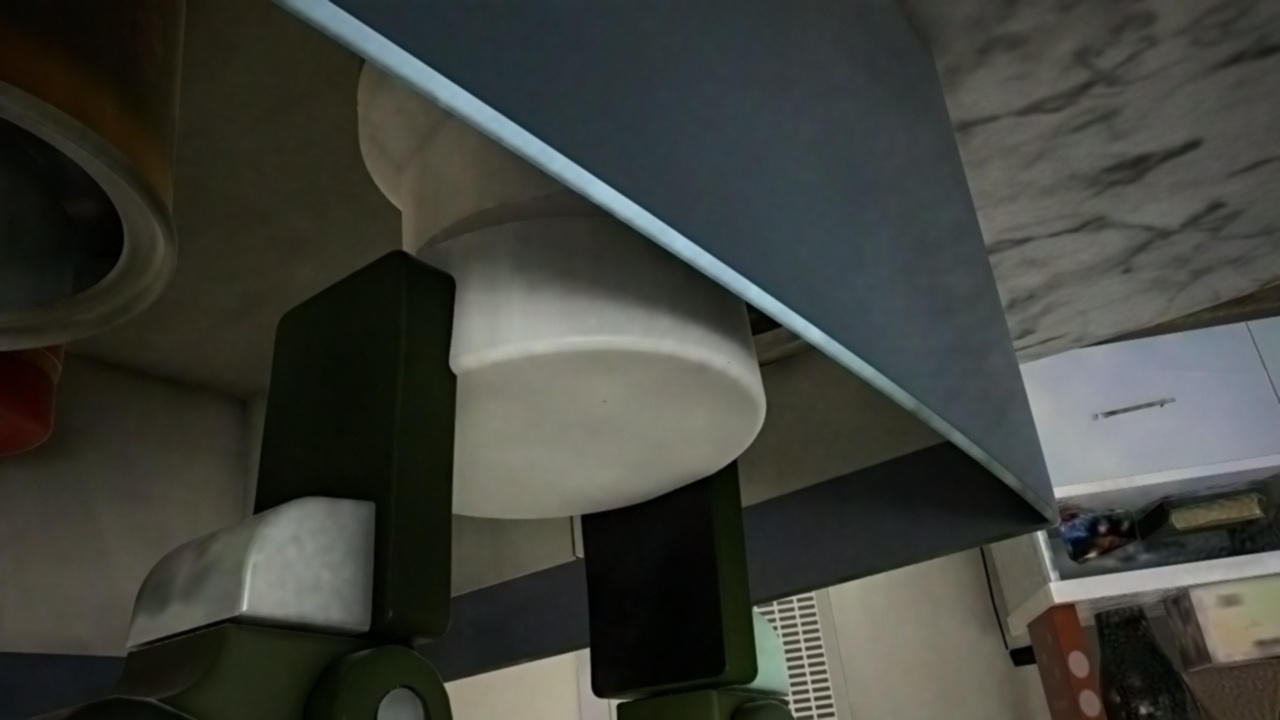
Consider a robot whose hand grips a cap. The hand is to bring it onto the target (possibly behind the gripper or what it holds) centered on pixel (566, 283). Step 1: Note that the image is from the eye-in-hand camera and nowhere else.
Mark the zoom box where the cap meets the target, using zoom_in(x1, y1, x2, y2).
zoom_in(130, 0, 810, 680)
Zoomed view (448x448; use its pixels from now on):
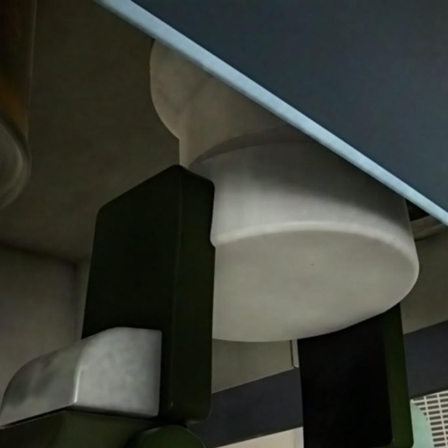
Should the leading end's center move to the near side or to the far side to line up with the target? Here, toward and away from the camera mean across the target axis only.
far side
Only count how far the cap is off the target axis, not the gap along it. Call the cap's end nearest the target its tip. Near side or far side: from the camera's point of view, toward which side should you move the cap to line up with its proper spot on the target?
Far side
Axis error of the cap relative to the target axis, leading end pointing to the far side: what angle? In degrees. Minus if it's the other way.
4
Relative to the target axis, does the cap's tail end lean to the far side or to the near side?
near side
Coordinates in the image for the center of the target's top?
(287, 186)
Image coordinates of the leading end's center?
(279, 219)
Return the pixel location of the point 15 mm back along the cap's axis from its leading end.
(287, 292)
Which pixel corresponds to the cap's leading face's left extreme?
(151, 232)
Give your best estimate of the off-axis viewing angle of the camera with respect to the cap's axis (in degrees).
59 degrees
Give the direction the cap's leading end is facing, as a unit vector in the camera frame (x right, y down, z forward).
[-0.13, -0.87, 0.48]
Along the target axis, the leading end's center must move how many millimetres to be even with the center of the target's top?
8.2 mm
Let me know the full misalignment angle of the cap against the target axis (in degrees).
4 degrees
